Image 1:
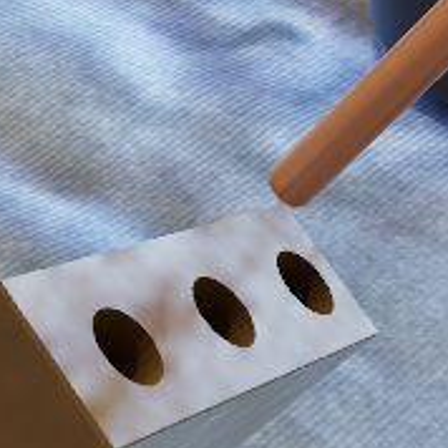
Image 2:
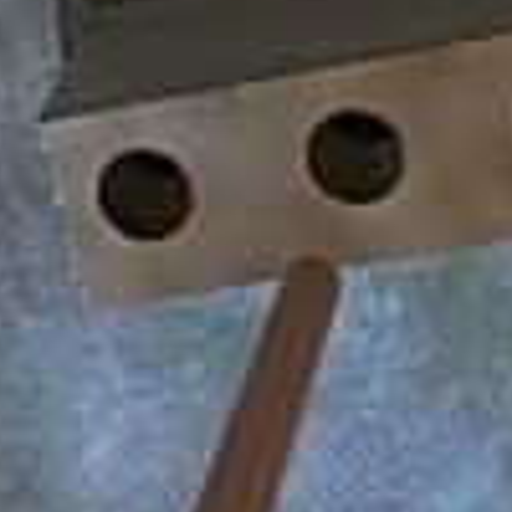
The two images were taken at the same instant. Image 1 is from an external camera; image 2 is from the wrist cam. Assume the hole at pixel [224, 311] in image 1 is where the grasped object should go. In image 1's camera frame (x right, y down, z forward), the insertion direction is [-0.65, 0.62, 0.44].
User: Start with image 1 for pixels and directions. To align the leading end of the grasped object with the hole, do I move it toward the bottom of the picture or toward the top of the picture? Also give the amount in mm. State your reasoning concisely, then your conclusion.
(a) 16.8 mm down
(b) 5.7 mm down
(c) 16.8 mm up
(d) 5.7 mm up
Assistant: Leading end at (281,195), hole at (224,311)
Gap along the axis ≈ 11.8 mm
Pushed straight in, it lands at (210,257)
Its miss has a component of 50.5 px toward the top of the picture
Scale that way ≈ 8.84 px/mm
Offset = 50.5 / 8.84 = 5.7 mm
So: b

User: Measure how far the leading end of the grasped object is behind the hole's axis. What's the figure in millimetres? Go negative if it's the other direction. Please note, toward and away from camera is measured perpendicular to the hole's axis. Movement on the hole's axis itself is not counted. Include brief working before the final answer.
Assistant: Image 1: leading end at (281,195), hole at (224,311)
Image 2: leading end at (314,277), hole at (355,157)
Let g be the gap along the axis, d the offset away from image 1's camera, and s the offset downward in image 1
s ≈ -5.7 mm
In image 1 it looks 13.3 mm out along the axis: 0.88 g + 0.47 d + 0.01 s = 13.3
In image 2 it looks -2.1 mm across the axis (right is positive): -0.84 d - 0.54 s = -2.1
Solving: g = 11.9 mm, d = 6.2 mm
So: 6.2

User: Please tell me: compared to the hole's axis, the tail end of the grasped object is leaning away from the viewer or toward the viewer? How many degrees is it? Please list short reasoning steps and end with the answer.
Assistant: Leading end at (281,195)
20 mm back along its center line: (405,72)
If it were straight, that would be at (407,85)
The difference has a component of 8.6 px away from the viewer
At about 3.1 px/mm, that's 8.6 / 3.1 = 2.8 mm
Its tail end leans asin(2.8 / 20) = 8° that way, so its leading end points toward the viewer
So: Away, 8 degrees

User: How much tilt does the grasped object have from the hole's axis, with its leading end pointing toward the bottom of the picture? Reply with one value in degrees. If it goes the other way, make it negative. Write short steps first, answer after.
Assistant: Leading end at (281,195)
20 mm back along its center line: (405,72)
If it were straight, that would be at (407,85)
The difference has a component of 11.3 px toward the top of the picture
At about 9.22 px/mm, that's 11.3 / 9.22 = 1.2 mm
Its tail end leans asin(1.2 / 20) = 3° that way, so its leading end points toward the bottom of the picture
So: 3
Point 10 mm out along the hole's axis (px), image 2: (350,193)
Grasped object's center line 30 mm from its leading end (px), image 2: (256,447)
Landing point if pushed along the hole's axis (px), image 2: (322,231)

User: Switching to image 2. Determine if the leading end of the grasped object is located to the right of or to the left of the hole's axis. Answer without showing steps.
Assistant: Left

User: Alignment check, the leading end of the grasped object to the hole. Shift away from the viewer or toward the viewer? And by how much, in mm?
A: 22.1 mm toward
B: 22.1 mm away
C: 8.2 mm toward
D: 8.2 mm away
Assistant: C
